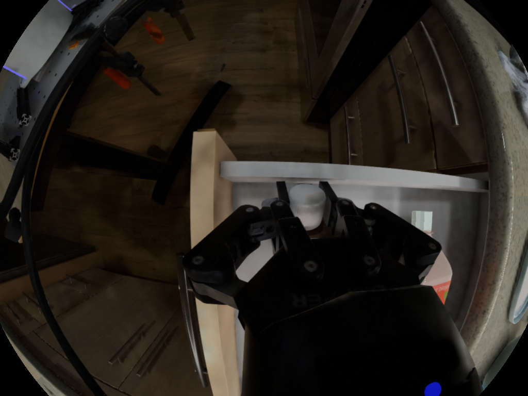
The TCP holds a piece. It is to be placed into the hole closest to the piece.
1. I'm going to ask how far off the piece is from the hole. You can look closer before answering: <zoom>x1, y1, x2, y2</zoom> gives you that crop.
<zoom>260, 160, 360, 260</zoom>
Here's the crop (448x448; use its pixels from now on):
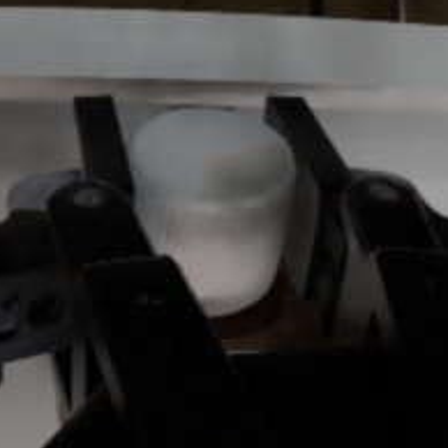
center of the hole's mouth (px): [205, 284]
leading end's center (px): [193, 257]
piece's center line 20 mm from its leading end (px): [204, 167]
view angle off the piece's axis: 50°
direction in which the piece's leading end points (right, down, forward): [0.02, 0.82, 0.58]
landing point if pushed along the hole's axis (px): [191, 273]
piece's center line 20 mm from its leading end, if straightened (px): [205, 159]
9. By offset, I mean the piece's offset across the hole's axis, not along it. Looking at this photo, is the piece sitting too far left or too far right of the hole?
It's sitting too far left.
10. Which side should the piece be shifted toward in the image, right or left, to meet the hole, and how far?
Right, 3 mm
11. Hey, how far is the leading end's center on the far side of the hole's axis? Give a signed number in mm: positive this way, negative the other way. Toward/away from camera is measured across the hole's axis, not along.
3
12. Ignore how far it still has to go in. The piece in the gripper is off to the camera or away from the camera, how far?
Away from the camera, 3 mm.
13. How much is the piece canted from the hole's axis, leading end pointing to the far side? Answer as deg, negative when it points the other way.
8
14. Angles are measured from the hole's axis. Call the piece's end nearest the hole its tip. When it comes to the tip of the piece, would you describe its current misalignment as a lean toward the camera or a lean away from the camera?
Away
